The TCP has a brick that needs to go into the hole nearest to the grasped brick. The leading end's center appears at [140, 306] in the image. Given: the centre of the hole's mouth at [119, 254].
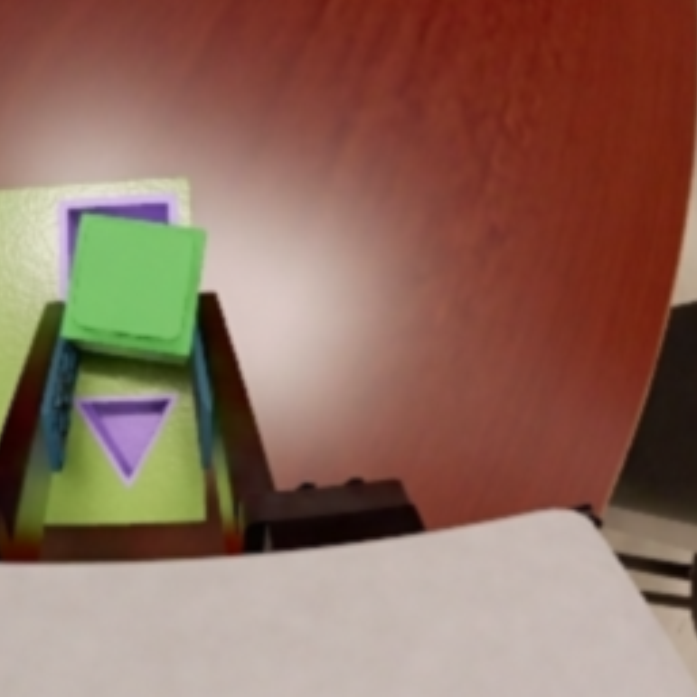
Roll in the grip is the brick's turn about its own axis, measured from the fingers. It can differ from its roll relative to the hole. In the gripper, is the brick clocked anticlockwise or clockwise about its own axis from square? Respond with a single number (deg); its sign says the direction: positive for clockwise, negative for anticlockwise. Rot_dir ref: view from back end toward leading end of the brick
12
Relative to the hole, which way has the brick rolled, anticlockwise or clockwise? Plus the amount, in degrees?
clockwise, 11°
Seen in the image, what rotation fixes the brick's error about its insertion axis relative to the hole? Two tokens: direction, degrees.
anticlockwise 11
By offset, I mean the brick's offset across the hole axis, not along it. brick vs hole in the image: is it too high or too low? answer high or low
low
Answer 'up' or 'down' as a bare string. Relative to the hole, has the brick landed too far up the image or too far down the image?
down
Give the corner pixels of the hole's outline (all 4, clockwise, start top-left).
[67, 208], [168, 202], [173, 303], [69, 308]
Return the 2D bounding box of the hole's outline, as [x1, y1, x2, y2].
[67, 202, 173, 308]
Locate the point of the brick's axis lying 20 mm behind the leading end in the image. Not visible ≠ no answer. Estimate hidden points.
[137, 295]
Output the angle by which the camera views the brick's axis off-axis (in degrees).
9°
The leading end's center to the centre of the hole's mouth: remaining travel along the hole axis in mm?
Can't tell exactly from nearly end-on: roughly 0 to 15 mm. A side view would help.
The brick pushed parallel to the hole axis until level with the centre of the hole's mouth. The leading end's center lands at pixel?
[140, 306]
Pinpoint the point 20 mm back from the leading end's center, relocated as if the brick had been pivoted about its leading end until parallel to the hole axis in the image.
[137, 296]
